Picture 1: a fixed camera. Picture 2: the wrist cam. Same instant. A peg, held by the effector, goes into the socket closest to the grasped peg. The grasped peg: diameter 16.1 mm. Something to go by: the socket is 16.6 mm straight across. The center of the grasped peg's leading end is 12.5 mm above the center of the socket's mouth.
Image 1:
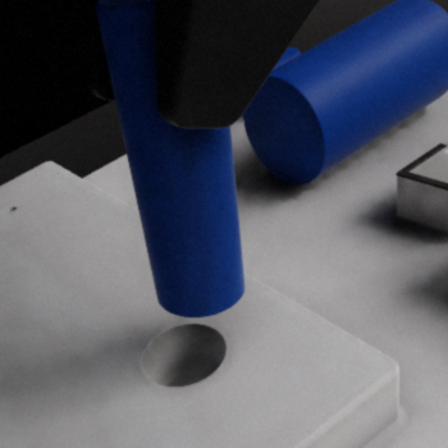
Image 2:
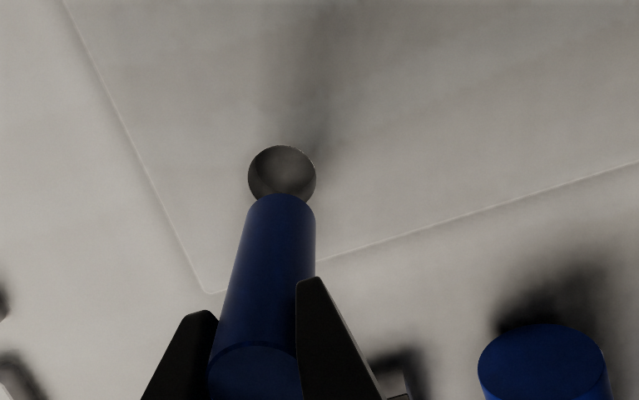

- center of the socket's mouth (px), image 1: [182, 353]
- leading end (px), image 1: [200, 291]
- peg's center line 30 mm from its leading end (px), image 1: [176, 133]
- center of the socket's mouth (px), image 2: [282, 178]
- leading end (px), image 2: [280, 223]
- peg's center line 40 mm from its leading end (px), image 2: [264, 341]
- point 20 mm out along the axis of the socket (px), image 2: [274, 208]
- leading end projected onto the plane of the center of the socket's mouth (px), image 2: [284, 204]
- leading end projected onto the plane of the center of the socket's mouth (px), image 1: [214, 339]
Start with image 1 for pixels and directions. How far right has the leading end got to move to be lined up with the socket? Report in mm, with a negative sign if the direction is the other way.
-6.7
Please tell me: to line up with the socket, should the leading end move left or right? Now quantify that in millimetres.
left, 6.7 mm
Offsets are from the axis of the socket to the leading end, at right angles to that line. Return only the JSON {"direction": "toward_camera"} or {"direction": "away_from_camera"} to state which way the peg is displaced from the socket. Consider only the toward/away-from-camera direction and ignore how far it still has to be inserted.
{"direction": "away_from_camera"}
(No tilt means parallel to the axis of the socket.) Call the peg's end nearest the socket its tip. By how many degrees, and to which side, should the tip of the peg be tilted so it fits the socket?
6° to the right
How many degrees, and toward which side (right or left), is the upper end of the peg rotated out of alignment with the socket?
6° to the right
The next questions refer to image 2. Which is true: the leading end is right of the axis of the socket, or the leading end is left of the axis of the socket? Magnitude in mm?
right, 2.1 mm
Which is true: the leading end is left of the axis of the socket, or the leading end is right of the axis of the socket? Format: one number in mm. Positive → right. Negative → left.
+2.1
